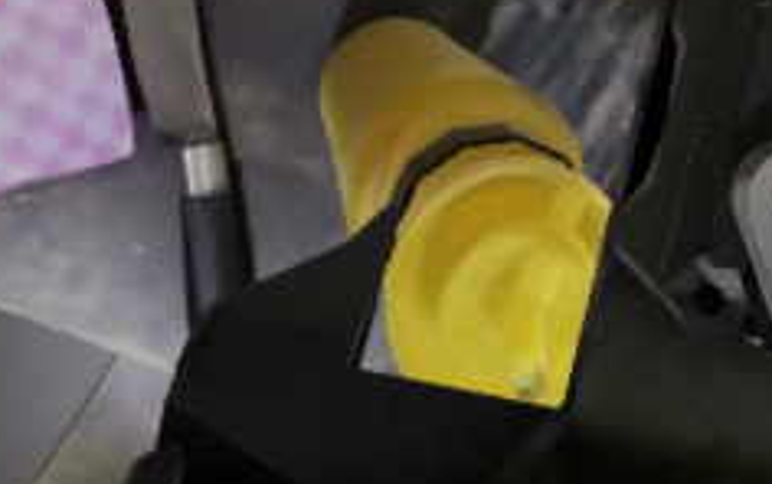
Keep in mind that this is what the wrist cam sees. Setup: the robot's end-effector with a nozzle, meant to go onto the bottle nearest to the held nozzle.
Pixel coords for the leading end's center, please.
(510, 277)

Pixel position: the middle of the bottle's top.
(498, 240)

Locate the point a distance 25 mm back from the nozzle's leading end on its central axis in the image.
(519, 320)

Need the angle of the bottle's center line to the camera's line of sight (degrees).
25

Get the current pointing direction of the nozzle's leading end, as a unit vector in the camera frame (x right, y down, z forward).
[-0.09, -0.09, 0.99]

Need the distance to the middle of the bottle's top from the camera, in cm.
20.8 cm

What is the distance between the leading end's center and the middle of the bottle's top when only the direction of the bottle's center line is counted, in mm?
9

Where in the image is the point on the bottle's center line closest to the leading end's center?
(508, 254)

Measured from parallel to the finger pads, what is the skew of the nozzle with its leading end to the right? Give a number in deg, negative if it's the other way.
+1

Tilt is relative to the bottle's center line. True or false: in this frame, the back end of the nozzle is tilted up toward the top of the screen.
True

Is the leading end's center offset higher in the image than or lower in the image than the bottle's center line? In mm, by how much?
5 mm lower

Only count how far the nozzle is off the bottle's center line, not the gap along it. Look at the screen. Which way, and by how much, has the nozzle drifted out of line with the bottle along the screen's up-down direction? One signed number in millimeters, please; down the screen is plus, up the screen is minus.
+5 mm

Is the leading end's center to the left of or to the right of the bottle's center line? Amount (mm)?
1 mm right

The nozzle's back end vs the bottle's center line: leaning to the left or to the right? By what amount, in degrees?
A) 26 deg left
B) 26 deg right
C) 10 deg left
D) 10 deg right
C
